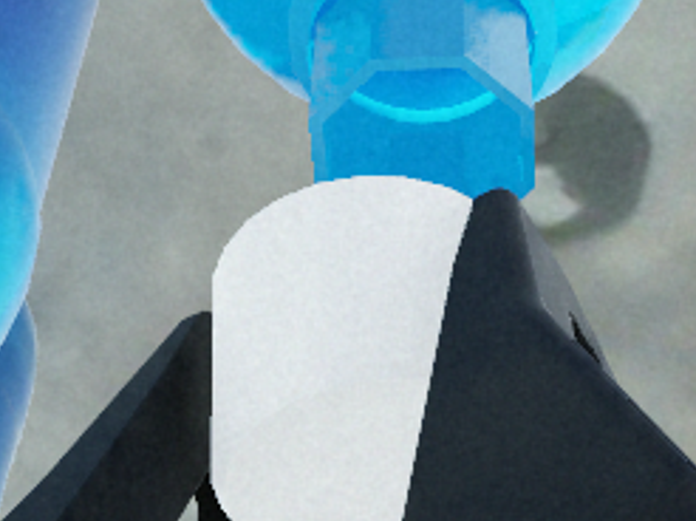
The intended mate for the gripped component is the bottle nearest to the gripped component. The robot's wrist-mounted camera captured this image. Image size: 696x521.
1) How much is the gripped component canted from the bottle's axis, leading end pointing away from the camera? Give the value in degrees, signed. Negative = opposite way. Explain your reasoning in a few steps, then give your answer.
If it were straight, the gripped component would be seen about 38° from end-on
It's seen about 46° from end-on
Its rear end leans 46 - 38 = 8° farther from the camera, so its leading end points closer to the camera
Answer: -8

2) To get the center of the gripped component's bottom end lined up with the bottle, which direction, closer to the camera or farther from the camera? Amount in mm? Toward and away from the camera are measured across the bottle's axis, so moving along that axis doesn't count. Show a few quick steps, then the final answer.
Leading end at [370, 293], bottle at [423, 154]
Gap along the axis ≈ 21.5 mm
Pushed straight on, it lands at [374, 170]
Its miss has a component of 17.2 px farther from the camera
Scale that way ≈ 7.85 px/mm
Offset = 17.2 / 7.85 = 2.2 mm
Answer: 2.2 mm closer

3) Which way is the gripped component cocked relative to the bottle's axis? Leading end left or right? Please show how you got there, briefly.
Leading end at [370, 293]
20 mm back along its center line: [382, 450]
If it were straight, that would be at [365, 429]
The difference has a component of 16.2 px right
At about 11.13 px/mm, that's 16.2 / 11.13 = 1.5 mm
Its rear end leans asin(1.5 / 20) = 4° that way, so its leading end points left
Answer: Left
